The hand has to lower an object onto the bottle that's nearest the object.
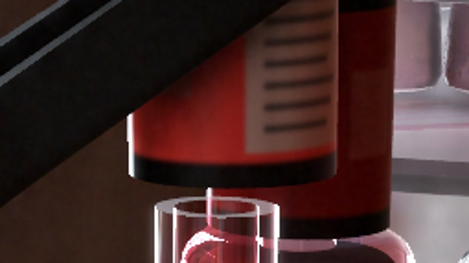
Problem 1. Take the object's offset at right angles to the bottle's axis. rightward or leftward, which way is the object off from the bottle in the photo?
rightward
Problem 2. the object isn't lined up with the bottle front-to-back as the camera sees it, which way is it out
forward, toward the camera
